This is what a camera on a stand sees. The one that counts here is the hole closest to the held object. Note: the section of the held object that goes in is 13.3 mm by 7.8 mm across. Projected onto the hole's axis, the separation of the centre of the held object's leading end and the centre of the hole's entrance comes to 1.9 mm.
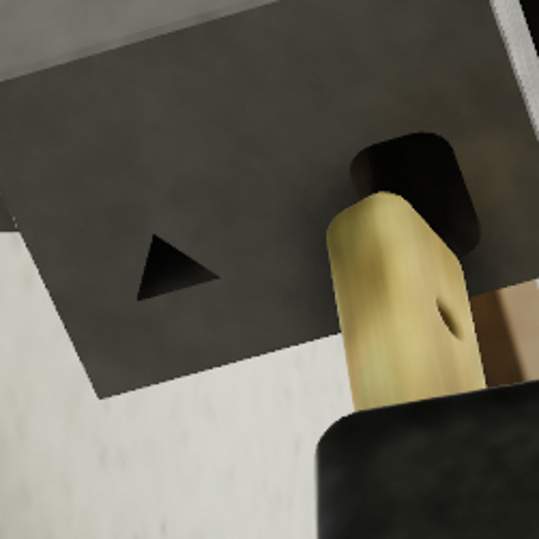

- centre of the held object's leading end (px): (390, 235)
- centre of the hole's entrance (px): (416, 201)
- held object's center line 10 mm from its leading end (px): (405, 315)
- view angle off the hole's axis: 39°
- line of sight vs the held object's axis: 43°
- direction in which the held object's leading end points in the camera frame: [-0.10, -0.67, 0.74]
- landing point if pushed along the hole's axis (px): (389, 221)
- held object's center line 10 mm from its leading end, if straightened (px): (401, 311)

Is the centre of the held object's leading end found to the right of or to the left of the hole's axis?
left

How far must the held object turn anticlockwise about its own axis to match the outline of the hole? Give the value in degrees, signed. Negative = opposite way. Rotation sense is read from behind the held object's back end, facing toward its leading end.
-16

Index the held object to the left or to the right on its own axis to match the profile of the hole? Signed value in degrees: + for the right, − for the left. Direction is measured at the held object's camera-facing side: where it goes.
+16

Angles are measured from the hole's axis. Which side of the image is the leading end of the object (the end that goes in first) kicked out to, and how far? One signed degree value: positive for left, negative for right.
2°

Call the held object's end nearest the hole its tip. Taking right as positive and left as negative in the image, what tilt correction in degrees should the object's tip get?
2°

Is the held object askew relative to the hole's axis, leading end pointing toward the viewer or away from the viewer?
toward

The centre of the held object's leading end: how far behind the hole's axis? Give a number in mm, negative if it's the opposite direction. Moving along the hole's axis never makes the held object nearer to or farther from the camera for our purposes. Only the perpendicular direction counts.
+1.7

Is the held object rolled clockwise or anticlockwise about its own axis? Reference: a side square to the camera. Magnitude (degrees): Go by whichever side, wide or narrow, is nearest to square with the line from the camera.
anticlockwise, 24°
